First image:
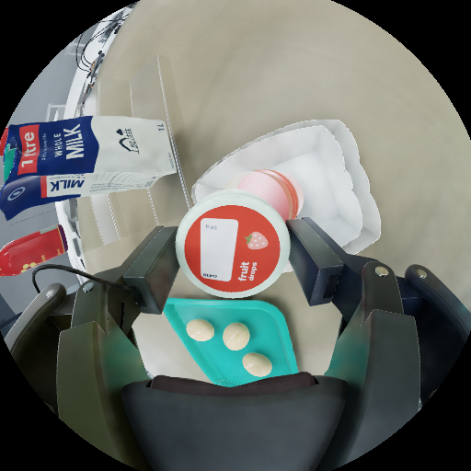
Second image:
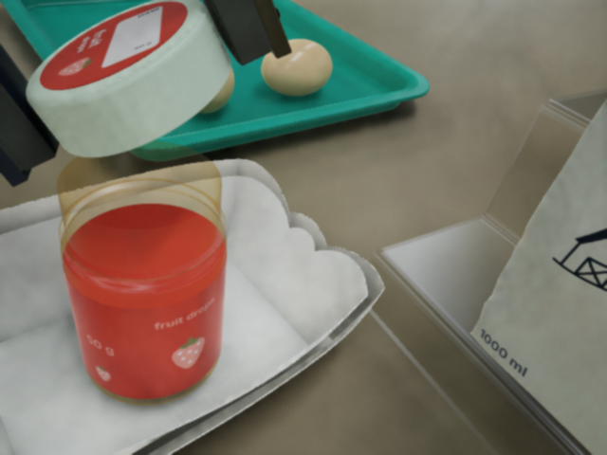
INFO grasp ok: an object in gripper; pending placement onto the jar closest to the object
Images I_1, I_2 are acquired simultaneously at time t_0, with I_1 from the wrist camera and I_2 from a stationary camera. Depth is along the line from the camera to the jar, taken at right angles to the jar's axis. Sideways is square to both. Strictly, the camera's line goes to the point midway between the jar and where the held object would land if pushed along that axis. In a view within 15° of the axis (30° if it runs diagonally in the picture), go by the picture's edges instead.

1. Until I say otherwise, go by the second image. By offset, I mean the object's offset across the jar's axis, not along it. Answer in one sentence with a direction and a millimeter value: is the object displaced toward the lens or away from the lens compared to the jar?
It is displaced 13 mm away from the lens.
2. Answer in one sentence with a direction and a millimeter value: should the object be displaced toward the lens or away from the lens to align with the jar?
It should be displaced 13 mm toward the lens.
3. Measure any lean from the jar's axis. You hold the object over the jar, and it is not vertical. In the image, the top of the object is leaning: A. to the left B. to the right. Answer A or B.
A
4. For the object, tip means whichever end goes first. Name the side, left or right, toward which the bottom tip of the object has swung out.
right
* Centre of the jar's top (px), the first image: [251, 209]
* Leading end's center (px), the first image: [232, 239]
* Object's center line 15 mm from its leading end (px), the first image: [232, 251]
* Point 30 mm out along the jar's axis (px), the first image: [228, 220]
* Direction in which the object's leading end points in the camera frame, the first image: [-0.01, -0.34, 0.94]
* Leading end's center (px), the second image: [146, 97]
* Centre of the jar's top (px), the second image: [142, 179]
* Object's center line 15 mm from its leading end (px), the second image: [118, 52]
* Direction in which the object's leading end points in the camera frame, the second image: [0.32, 0.68, 0.67]
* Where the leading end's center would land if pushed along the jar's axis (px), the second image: [150, 155]
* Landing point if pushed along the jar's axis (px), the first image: [246, 229]
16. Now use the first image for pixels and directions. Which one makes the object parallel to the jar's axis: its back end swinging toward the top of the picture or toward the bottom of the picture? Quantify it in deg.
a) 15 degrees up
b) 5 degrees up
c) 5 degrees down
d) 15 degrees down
a
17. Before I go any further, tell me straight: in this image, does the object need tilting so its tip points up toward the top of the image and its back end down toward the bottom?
No
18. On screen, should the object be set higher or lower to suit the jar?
higher
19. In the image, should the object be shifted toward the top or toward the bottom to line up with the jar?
Toward the top
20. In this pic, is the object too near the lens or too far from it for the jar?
Too far
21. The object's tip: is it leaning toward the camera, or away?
away
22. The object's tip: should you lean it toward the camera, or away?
toward
